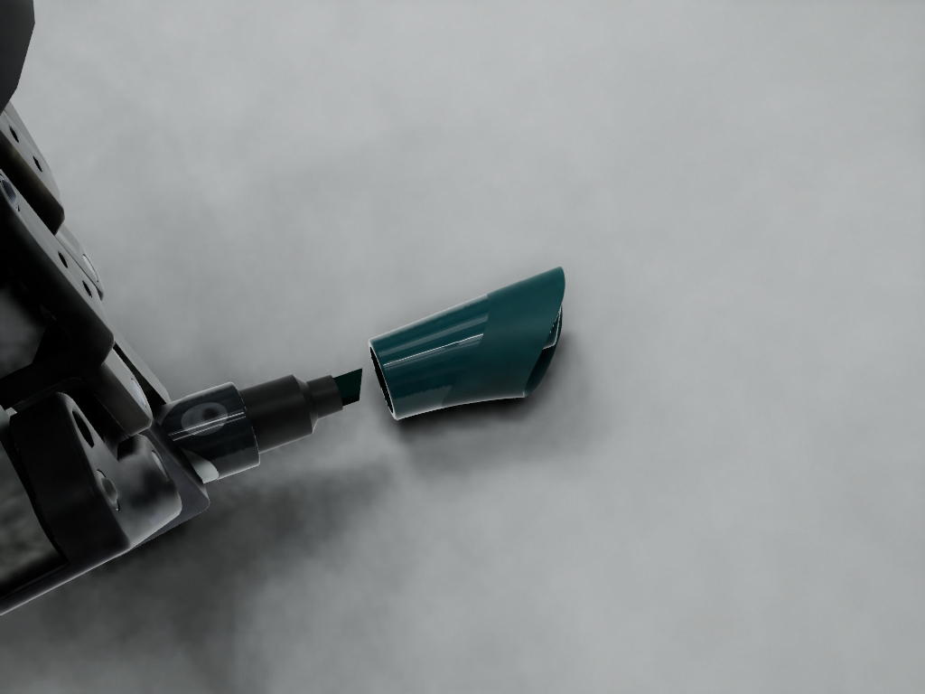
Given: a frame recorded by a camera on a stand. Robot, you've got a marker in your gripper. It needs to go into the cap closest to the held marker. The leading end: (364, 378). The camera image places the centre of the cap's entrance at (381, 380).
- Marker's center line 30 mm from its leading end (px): (214, 429)
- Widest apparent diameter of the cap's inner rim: 71 px
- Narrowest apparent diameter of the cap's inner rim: 6 px
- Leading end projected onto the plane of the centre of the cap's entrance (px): (381, 373)
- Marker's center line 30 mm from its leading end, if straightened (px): (213, 430)
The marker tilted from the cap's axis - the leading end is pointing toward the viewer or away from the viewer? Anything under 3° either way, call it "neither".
Away
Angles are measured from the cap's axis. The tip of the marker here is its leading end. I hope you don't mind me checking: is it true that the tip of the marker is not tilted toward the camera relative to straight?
Yes
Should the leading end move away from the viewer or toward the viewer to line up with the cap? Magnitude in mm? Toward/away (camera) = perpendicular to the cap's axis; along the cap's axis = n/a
Hard to tell from this view: probably between 4 mm toward and 7 mm away. A closer look or another angle would help.
